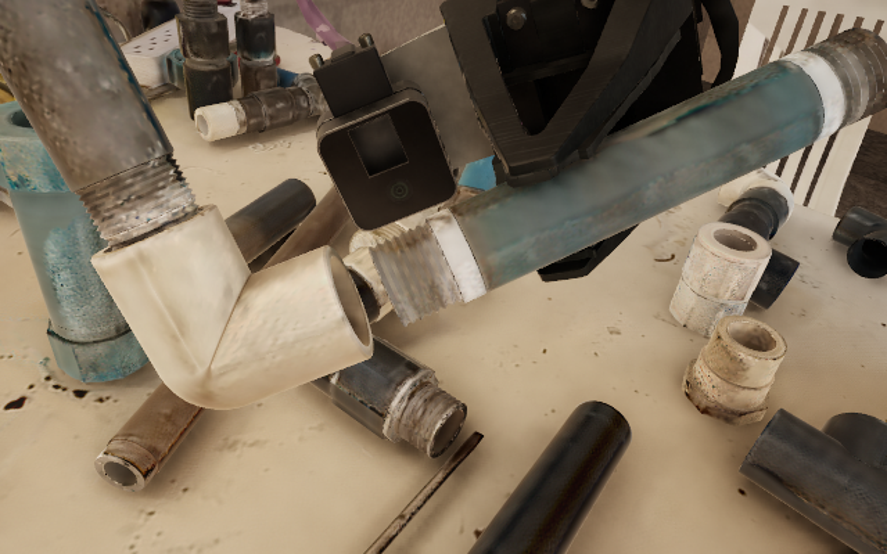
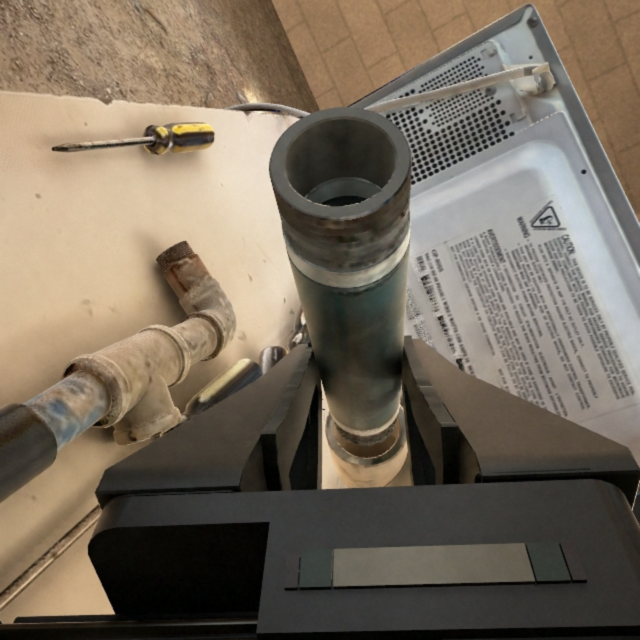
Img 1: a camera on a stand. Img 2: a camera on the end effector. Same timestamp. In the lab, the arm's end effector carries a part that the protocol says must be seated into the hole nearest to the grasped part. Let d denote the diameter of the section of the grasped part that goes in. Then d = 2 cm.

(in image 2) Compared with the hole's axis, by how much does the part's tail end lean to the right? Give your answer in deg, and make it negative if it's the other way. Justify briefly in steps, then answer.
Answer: Leading end at (365, 415)
50 mm back along its center line: (359, 354)
If it were straight, that would be at (356, 336)
The difference has a component of 1.0 px to the right
At about 4.07 px/mm, that's 1.0 / 4.07 = 0.2 mm
Its tail end leans asin(0.2 / 50) = 0° that way
Answer: 0

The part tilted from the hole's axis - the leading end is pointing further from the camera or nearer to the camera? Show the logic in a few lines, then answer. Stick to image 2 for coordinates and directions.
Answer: If it were straight, the part would be seen about 23° from end-on
It's seen about 17° from end-on
Its tail end leans 23 - 17 = 6° nearer to the camera, so its leading end points further from the camera
Answer: Further
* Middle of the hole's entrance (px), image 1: (350, 300)
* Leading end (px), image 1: (386, 287)
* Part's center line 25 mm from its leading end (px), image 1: (487, 241)
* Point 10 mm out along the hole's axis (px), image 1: (391, 285)
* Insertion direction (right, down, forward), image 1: [-0.93, 0.36, 0.04]
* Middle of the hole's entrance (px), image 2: (366, 426)
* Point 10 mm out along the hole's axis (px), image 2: (365, 414)
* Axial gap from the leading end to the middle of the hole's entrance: 8.7 mm
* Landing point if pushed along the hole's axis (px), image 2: (366, 426)
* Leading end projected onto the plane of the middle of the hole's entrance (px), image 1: (350, 301)

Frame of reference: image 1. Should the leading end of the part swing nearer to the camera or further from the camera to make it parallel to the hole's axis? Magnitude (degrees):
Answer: Further, 4°

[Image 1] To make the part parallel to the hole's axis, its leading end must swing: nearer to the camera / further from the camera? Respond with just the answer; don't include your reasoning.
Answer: Further
